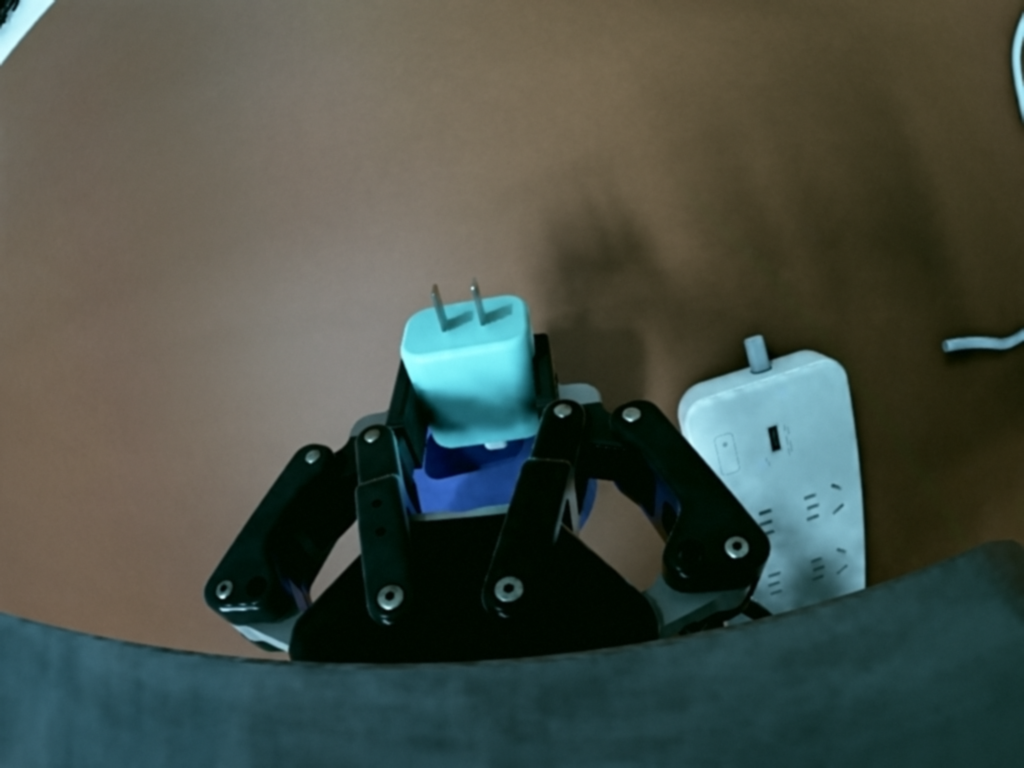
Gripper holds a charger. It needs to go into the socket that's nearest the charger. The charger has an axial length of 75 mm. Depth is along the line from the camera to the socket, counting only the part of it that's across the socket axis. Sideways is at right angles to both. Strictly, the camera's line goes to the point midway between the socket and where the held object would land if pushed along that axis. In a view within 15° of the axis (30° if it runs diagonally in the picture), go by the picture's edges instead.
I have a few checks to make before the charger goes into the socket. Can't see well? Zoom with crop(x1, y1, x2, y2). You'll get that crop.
crop(280, 250, 650, 620)
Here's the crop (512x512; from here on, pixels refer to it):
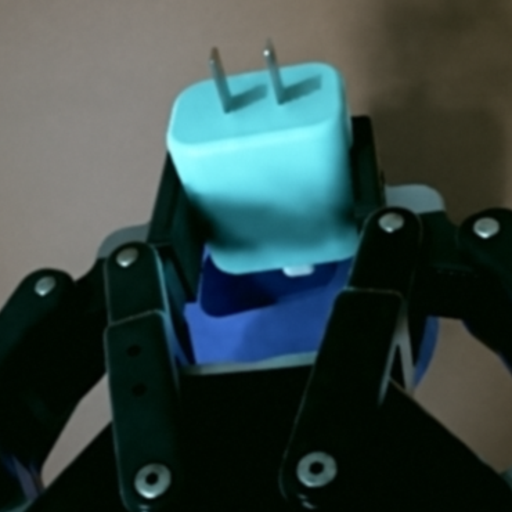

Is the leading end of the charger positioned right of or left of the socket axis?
Right

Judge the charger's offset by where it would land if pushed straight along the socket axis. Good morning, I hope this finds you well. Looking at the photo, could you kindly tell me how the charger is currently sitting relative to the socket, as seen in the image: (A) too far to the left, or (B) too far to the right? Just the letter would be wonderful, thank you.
B

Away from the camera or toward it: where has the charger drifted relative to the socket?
Toward it

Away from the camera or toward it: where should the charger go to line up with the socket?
Away from it
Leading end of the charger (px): (301, 270)
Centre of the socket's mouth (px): (266, 265)
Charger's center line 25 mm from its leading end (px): (283, 208)
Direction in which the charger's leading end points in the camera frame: [0.16, 0.74, 0.66]
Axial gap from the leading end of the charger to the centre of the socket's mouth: 1.4 mm
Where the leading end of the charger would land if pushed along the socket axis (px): (302, 273)
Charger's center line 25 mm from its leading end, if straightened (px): (266, 213)
